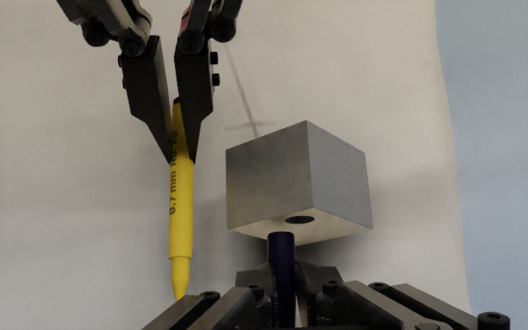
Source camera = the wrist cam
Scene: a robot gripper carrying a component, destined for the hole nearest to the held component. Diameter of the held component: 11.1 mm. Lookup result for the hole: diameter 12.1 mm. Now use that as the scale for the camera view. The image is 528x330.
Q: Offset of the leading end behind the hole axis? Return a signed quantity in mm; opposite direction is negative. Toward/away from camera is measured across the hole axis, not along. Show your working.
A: Leading end at (280, 234), hole at (299, 219)
Gap along the axis ≈ 4.9 mm
Pushed straight in, it lands at (279, 222)
Its miss has a component of 1.6 px away from the viewer
Scale that way ≈ 0.66 px/mm
Offset = 1.6 / 0.66 = 2.4 mm
=> 2.4
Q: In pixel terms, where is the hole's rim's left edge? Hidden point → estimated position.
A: (284, 220)
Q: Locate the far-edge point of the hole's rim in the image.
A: (299, 223)
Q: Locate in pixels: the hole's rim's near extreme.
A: (299, 215)
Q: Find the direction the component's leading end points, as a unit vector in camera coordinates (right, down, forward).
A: [-0.03, -0.94, 0.35]
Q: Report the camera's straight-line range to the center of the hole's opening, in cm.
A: 22.8 cm
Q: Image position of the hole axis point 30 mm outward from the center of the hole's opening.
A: (304, 294)
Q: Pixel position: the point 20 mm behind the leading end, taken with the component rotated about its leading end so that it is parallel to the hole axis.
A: (283, 283)
